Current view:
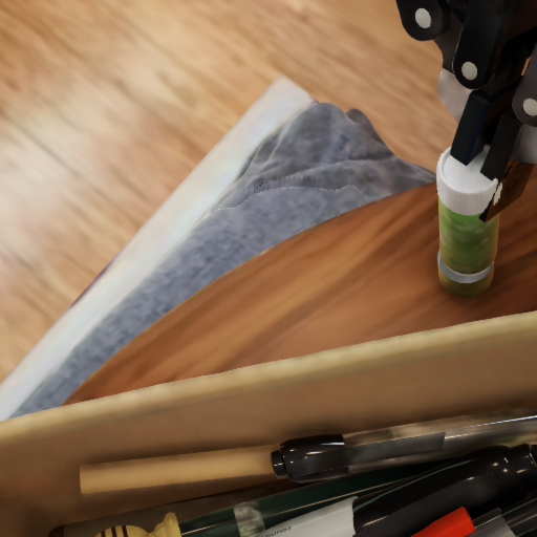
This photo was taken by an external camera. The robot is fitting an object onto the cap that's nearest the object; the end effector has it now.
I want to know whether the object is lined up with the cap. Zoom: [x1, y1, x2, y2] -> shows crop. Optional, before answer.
[317, 150, 537, 370]
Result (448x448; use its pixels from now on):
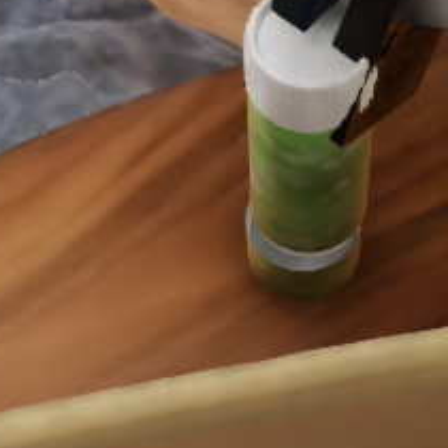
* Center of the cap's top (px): [303, 231]
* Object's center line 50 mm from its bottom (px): [315, 49]
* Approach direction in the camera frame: [0.16, 0.39, 0.90]
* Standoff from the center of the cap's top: 3.3 mm
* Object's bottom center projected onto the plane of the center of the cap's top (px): [307, 223]
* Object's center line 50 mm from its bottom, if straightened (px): [308, 70]
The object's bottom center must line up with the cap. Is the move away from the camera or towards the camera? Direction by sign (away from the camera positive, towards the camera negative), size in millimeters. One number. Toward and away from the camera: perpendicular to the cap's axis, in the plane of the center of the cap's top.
-1.4
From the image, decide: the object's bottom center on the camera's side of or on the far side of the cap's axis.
Far side
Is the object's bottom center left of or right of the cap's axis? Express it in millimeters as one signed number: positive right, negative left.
0.7
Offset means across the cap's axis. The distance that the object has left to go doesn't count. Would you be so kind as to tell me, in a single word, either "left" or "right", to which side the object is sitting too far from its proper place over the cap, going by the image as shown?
right
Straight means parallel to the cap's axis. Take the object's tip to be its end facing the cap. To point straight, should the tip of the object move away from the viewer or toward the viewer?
away
